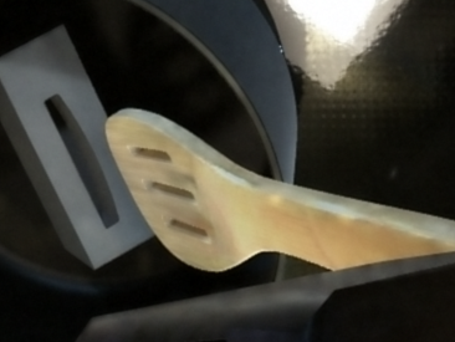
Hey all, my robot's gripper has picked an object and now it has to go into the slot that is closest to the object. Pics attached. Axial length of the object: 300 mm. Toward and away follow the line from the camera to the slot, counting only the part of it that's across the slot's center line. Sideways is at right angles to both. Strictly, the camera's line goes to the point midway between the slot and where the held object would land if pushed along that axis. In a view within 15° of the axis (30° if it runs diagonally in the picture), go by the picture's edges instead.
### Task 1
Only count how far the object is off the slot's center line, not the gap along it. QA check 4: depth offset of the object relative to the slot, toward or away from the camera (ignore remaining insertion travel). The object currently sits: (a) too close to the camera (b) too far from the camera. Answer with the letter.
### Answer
b
